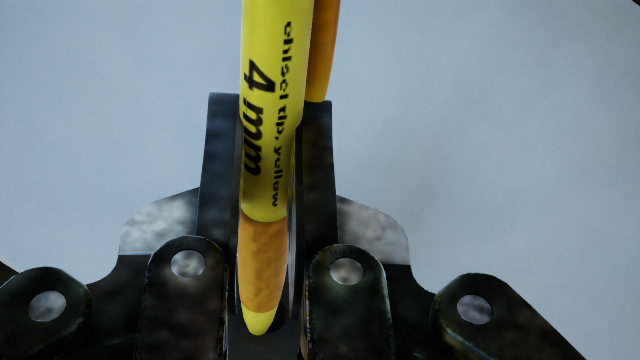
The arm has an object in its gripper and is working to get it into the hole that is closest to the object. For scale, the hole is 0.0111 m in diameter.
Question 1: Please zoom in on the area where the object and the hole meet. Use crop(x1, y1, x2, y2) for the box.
crop(160, 200, 320, 360)
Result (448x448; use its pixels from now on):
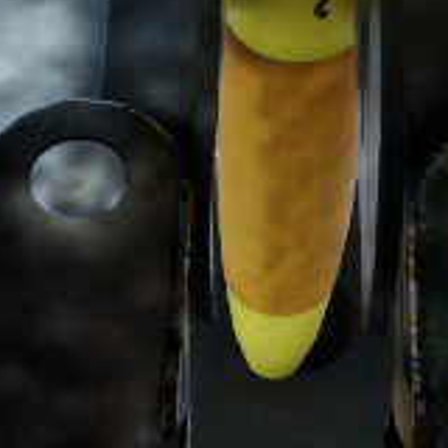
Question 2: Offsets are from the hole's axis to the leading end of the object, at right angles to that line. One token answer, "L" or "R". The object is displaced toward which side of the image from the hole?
L
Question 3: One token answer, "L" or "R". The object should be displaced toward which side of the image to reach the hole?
R
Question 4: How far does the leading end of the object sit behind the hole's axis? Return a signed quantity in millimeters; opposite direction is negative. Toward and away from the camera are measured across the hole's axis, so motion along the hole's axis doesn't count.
-5
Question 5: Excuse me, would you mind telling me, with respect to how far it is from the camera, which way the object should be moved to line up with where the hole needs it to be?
Farther from the camera
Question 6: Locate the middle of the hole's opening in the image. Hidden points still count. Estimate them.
(298, 319)
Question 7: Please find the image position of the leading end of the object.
(274, 356)
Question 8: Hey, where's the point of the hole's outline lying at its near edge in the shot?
(295, 372)
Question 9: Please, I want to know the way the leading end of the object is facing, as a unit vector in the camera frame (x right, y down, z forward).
[-0.09, 0.67, 0.74]
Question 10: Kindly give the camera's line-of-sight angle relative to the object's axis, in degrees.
31°
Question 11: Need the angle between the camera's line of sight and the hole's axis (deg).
31°
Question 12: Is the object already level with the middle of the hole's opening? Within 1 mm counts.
yes
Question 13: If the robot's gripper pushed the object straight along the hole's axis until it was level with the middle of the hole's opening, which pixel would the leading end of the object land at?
(274, 360)
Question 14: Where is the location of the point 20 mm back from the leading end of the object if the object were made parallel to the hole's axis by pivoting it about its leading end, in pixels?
(280, 236)
